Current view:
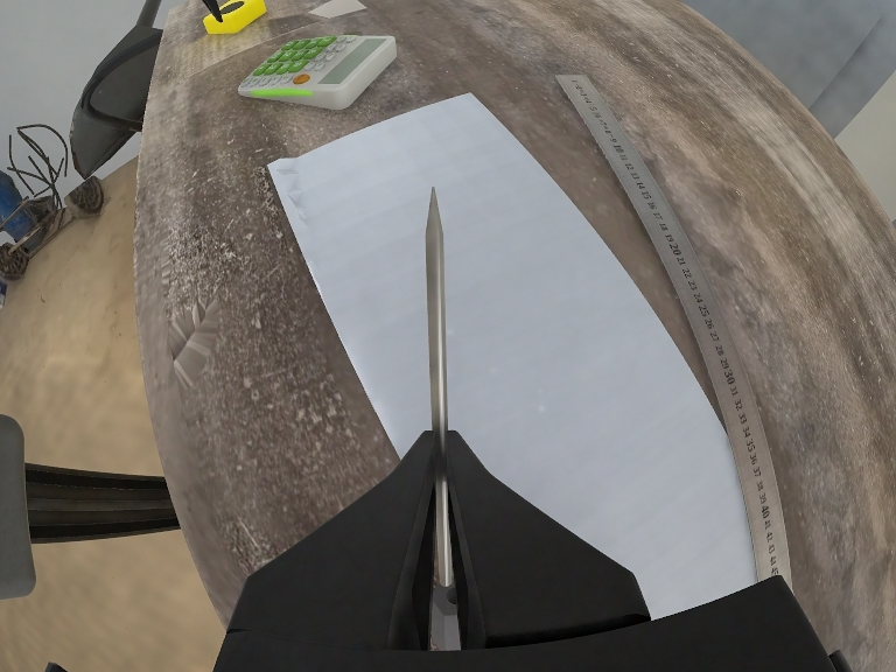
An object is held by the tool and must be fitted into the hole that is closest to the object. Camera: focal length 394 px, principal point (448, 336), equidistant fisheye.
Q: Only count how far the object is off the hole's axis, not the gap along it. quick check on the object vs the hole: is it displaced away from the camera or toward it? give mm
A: toward the camera, 3.0 mm
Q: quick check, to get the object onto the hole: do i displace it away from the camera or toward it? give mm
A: away from the camera, 3.0 mm
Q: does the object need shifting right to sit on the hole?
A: yes
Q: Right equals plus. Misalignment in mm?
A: -5.0 mm
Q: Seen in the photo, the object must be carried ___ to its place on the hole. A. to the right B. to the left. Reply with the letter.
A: A
